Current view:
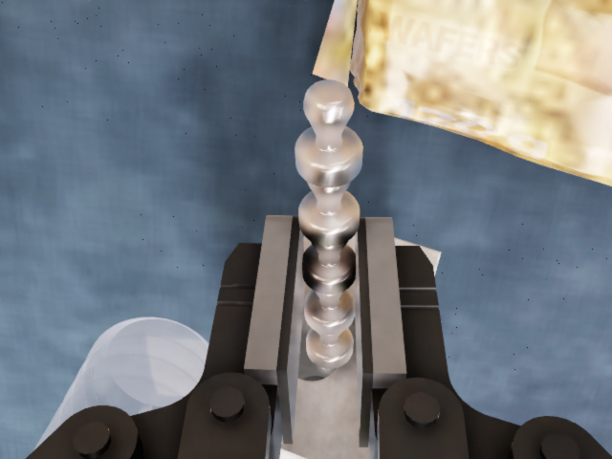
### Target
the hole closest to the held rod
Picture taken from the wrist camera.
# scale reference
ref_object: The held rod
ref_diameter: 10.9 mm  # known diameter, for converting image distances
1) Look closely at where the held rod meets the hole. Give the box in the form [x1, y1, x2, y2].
[240, 210, 430, 400]
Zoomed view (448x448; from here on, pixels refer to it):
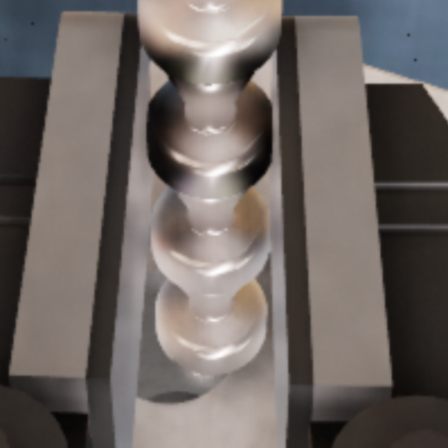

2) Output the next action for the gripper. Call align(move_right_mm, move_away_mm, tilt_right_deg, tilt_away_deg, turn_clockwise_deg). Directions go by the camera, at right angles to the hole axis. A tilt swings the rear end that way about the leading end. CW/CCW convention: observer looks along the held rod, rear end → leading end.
align(-4.3, 0.1, -1, -8, 0)

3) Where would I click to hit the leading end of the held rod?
(211, 328)

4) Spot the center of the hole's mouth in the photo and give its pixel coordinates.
(168, 334)

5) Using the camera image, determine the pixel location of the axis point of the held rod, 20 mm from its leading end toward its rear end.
(210, 220)

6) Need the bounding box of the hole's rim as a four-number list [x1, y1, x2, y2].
[98, 269, 239, 403]

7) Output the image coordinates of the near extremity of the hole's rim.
(171, 404)

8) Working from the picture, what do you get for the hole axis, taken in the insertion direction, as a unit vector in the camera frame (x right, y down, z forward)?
[0.03, 0.50, 0.86]

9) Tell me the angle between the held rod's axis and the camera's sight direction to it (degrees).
28.5

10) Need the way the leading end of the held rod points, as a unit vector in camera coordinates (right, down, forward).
[0.03, 0.62, 0.79]

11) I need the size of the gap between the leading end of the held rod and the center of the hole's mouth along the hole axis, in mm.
1.6

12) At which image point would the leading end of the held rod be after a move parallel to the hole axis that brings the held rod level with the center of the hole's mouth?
(211, 334)
